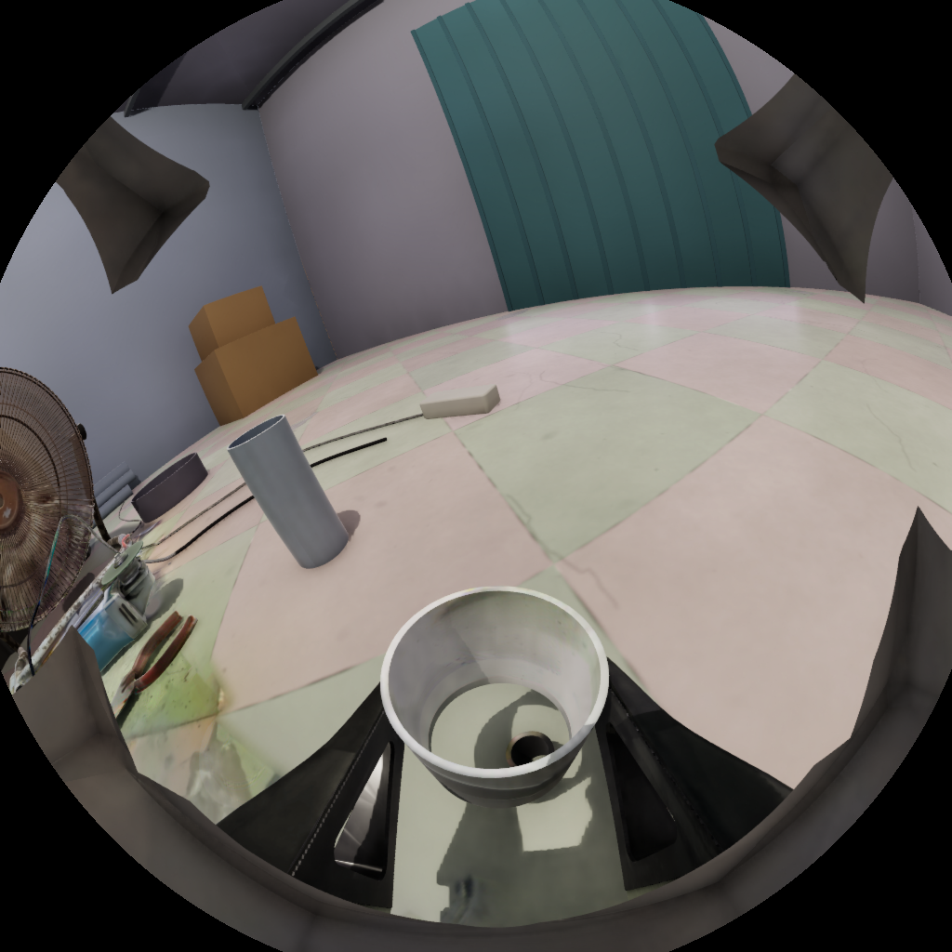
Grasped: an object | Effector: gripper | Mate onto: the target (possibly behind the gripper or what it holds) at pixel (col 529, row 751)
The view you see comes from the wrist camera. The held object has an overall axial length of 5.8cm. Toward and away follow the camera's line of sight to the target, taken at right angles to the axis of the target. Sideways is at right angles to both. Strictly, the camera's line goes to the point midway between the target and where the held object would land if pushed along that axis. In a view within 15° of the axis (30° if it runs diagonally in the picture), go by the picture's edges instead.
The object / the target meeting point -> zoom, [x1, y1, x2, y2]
[410, 620, 630, 840]
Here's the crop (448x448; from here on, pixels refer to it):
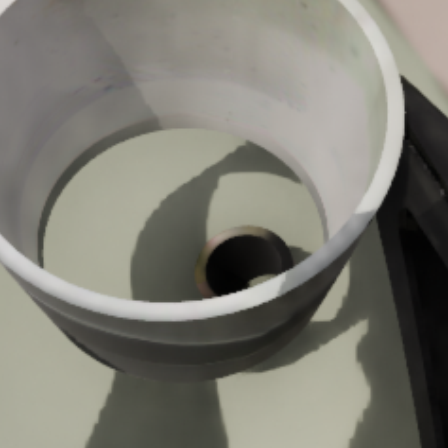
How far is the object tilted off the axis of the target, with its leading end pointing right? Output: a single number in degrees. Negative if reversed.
-10.1
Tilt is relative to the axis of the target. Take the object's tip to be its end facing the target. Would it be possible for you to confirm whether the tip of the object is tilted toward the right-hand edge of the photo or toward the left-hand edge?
It is tilted toward the left-hand edge.
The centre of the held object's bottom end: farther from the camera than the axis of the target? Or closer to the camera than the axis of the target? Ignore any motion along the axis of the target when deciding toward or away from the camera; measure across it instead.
Farther
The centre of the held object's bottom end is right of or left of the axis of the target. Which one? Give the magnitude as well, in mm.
Left, 6 mm
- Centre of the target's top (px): x=243, y=268
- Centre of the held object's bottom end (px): x=183, y=244
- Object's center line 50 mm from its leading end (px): x=172, y=127
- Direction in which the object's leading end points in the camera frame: [0.08, 0.87, 0.49]
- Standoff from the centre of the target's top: 7 mm
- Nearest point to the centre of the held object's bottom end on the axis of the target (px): x=236, y=258
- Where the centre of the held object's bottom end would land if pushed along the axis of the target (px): x=192, y=254
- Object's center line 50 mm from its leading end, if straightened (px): x=92, y=136
